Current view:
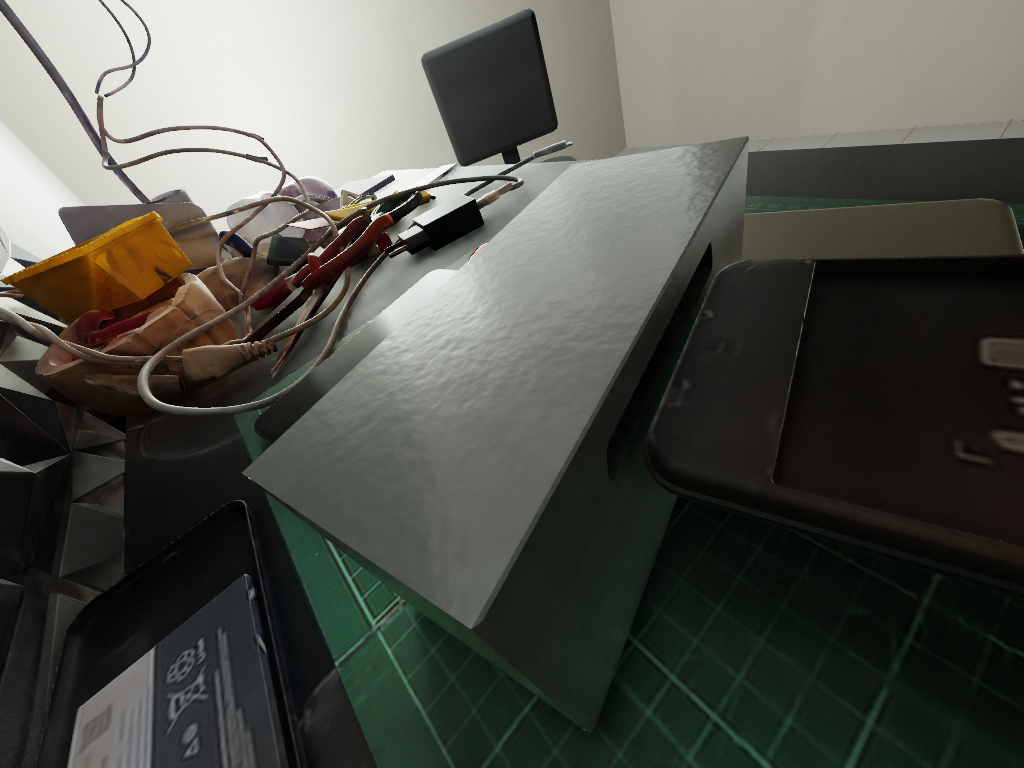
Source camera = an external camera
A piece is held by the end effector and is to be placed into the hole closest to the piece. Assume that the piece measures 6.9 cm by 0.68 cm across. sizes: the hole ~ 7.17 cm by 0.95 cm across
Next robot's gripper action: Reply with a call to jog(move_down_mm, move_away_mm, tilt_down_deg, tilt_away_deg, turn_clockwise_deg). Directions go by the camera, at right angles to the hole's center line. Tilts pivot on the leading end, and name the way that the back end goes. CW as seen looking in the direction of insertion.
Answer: jog(-2.4, -4.6, 1, 0, 1)
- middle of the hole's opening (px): (670, 339)
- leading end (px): (681, 351)
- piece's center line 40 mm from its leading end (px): (928, 376)
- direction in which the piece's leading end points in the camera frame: [-0.81, -0.15, 0.57]
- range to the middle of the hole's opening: 9.5 cm
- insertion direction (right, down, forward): [-0.80, -0.17, 0.57]
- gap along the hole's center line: 1.4 mm
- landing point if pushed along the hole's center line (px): (674, 350)
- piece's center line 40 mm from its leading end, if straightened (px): (928, 379)
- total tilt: 1°
